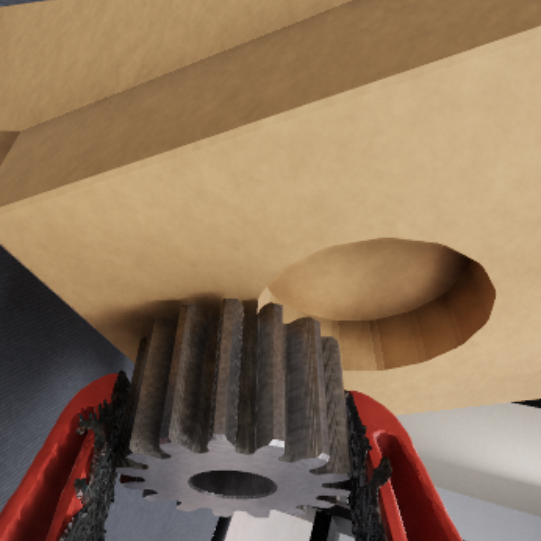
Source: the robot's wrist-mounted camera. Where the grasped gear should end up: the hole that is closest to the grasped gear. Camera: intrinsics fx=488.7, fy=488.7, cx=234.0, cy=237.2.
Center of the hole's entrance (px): [370, 316]
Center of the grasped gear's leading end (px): [239, 356]
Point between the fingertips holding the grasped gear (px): [235, 414]
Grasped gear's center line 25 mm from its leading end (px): [232, 482]
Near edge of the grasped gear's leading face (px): [226, 295]
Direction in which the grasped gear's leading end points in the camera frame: [0.06, -0.72, 0.69]
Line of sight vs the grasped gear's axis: 60°
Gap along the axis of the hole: 2.1 mm
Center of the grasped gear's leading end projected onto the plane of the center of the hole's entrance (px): [240, 347]
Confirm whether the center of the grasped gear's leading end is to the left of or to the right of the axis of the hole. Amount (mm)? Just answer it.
Left, 26.4 mm
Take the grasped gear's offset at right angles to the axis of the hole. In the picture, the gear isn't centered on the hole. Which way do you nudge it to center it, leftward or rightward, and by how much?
Rightward, 26.4 mm
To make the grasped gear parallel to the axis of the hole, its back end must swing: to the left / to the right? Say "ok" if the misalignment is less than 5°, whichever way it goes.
ok
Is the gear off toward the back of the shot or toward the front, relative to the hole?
Toward the back
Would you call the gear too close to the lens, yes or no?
No
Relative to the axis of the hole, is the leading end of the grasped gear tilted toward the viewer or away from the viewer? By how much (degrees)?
Away, 1°
